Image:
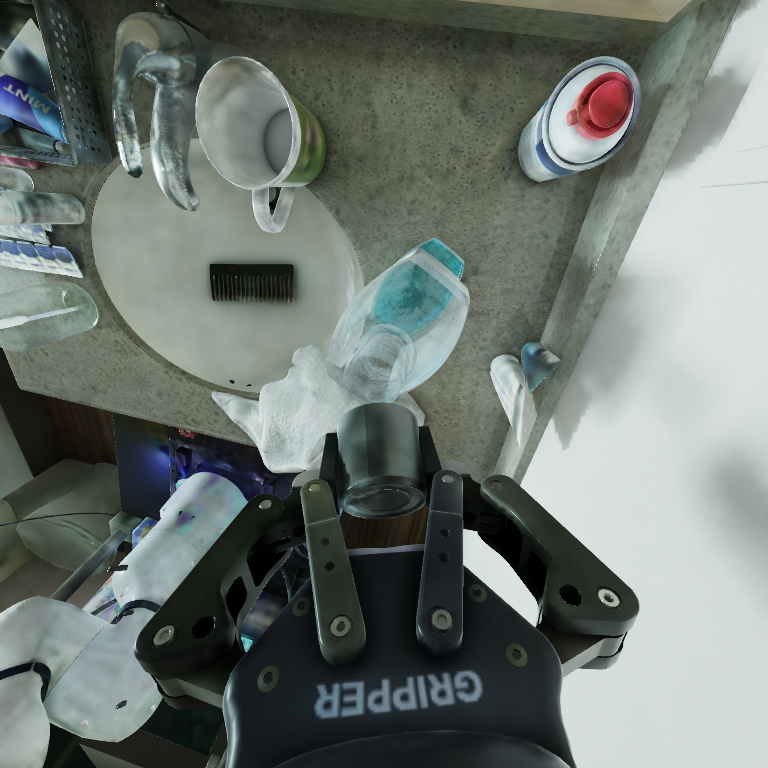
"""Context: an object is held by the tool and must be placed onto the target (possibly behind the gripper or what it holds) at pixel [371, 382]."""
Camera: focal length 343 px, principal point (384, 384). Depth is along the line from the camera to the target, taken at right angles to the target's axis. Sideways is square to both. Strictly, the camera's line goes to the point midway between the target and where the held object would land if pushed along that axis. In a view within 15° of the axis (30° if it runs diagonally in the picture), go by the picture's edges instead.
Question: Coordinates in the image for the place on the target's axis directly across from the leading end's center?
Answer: (362, 401)

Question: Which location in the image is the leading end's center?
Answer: (377, 426)

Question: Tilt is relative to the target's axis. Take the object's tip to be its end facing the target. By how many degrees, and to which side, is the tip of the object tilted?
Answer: 21° to the left

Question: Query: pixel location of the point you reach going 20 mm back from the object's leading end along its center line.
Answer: (380, 459)

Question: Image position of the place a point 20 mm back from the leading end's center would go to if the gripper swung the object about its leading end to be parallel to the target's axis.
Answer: (369, 449)

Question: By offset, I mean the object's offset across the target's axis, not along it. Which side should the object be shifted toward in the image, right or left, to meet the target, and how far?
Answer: Left, 12.7 mm

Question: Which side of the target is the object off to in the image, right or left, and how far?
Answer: Right, 12.7 mm

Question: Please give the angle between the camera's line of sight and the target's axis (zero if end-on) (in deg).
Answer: 29

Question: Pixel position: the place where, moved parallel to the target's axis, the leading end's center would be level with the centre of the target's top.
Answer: (385, 405)

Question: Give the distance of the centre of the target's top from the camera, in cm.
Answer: 19.9 cm

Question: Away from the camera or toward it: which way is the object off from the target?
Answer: away

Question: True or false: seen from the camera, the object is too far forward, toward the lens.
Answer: False

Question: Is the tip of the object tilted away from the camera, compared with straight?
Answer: No

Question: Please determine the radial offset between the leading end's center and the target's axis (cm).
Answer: 1.67

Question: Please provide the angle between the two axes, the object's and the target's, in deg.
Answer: 26
